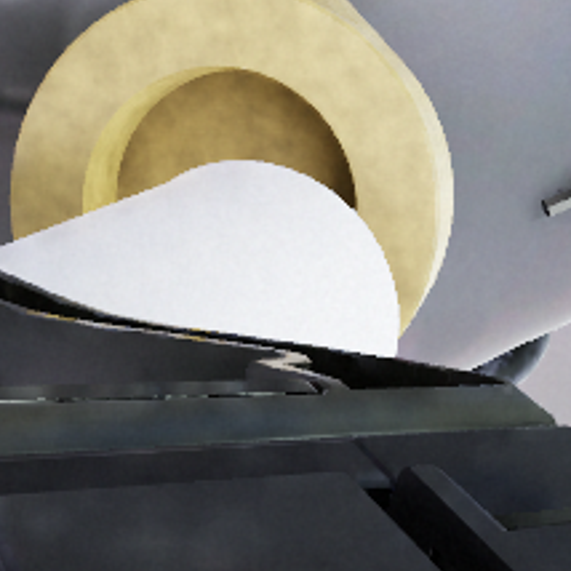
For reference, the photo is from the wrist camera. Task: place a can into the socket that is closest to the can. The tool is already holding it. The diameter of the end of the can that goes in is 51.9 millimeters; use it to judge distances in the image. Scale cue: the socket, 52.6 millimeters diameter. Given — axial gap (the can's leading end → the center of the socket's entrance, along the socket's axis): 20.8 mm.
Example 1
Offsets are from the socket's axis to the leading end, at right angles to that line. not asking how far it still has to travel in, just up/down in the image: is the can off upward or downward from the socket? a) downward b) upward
a
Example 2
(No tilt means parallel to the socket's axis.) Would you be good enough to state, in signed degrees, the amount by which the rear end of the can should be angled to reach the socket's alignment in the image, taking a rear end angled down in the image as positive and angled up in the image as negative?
-7°
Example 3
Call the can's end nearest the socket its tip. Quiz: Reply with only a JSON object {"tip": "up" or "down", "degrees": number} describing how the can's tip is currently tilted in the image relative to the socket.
{"tip": "up", "degrees": 7}
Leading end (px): (254, 311)
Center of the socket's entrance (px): (216, 210)
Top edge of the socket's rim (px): (215, 65)
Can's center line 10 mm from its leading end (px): (231, 326)
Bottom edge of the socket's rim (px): (217, 349)
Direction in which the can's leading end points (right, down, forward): [0.37, -0.29, 0.88]
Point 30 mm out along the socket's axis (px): (170, 224)
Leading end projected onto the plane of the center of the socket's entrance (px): (278, 293)
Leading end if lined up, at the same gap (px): (186, 220)
